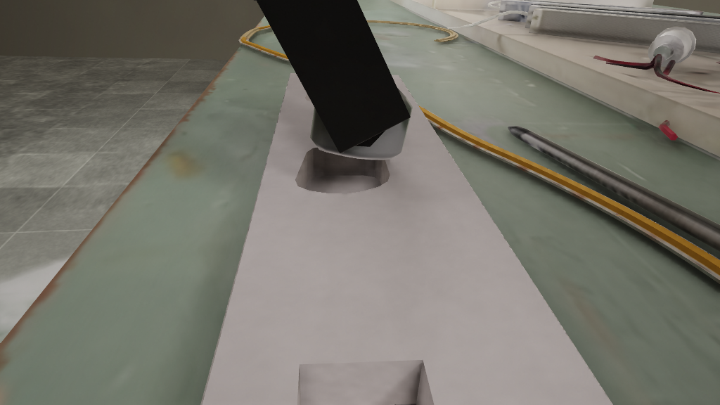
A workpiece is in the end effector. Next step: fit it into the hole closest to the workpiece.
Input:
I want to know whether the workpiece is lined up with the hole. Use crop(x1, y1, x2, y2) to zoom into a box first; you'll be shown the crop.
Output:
crop(260, 30, 490, 260)
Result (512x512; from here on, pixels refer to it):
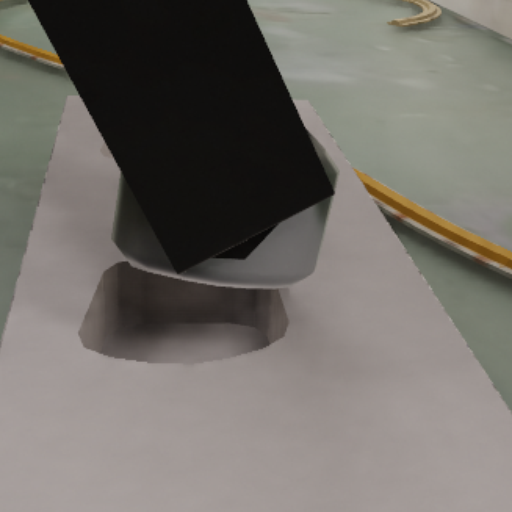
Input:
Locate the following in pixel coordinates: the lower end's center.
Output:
(210, 261)
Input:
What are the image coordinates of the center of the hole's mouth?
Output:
(183, 305)
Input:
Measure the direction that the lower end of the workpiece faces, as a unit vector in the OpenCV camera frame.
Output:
[-0.17, 0.93, 0.31]
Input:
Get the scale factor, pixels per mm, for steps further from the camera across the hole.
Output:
3.7
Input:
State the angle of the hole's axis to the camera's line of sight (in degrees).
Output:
65°
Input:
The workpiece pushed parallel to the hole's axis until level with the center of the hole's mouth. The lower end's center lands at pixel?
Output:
(208, 314)
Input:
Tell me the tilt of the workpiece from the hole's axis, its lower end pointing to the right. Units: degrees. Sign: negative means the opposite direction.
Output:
-8
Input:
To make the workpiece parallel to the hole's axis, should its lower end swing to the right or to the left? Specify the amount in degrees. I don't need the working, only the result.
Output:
Right, 8°
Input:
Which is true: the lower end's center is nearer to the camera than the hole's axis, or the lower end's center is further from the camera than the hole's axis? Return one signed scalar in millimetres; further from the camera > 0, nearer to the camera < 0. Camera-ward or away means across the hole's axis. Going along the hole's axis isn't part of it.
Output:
-2.1
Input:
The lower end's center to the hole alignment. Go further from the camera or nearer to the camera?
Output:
Further
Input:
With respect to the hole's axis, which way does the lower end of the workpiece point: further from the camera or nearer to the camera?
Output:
Nearer
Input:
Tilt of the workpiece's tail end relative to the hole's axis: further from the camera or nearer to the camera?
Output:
Further
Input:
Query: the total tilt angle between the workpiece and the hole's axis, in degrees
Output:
13°
